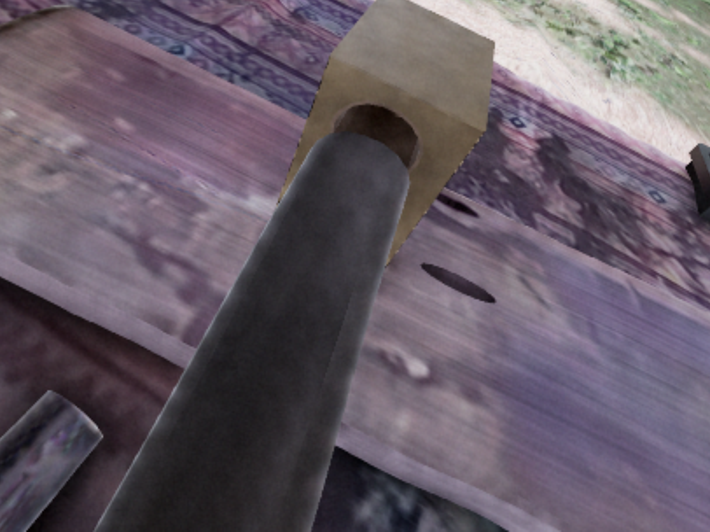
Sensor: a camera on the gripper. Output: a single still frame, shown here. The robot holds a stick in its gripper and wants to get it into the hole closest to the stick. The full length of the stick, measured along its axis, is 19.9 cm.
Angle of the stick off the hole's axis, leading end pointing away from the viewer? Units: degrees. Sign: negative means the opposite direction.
-5
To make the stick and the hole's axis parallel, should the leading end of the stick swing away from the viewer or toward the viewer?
Away
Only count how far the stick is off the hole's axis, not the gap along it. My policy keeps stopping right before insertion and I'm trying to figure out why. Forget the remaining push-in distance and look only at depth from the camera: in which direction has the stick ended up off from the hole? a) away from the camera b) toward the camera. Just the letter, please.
b
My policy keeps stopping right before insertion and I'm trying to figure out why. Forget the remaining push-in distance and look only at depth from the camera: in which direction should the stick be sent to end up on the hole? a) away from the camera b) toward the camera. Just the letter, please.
a
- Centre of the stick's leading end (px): (357, 172)
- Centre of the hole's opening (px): (375, 142)
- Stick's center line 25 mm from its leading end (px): (316, 272)
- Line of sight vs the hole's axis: 40°
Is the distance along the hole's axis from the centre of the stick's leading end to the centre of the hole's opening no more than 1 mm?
No
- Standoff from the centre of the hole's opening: 24.2 mm
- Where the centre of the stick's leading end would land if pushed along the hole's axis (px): (385, 113)
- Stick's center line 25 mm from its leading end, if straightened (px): (314, 265)
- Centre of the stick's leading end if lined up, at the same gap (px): (347, 202)
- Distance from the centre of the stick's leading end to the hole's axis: 10.6 mm
